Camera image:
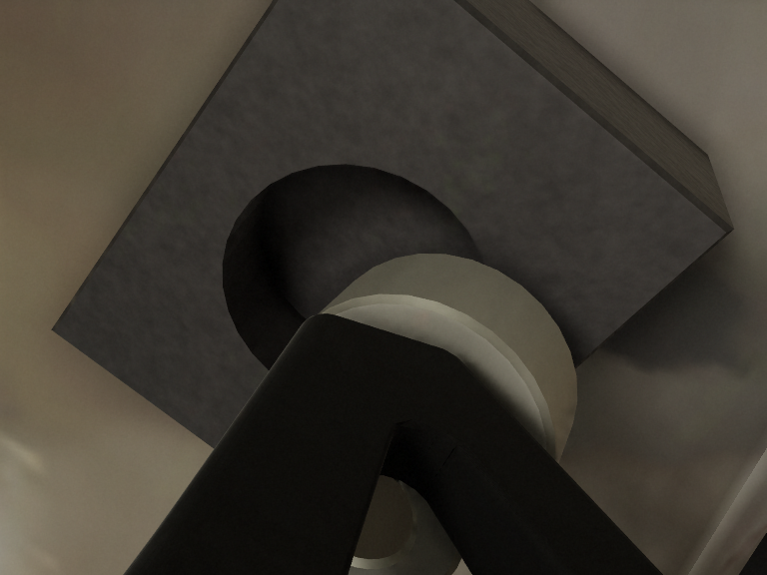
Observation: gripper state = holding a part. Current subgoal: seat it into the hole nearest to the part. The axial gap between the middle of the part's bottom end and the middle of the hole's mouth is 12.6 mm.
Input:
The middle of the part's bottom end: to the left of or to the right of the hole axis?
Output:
right
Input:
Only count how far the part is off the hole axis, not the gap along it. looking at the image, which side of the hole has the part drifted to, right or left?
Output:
right
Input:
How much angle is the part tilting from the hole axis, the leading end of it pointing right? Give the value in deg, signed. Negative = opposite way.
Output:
10
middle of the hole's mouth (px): [352, 295]
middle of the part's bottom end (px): [443, 378]
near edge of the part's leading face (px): [491, 267]
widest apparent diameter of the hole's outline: 275 px
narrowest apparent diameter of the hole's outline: 236 px
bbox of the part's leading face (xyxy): [323, 253, 576, 492]
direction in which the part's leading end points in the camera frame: [0.36, -0.36, 0.86]
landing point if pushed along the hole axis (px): [458, 323]
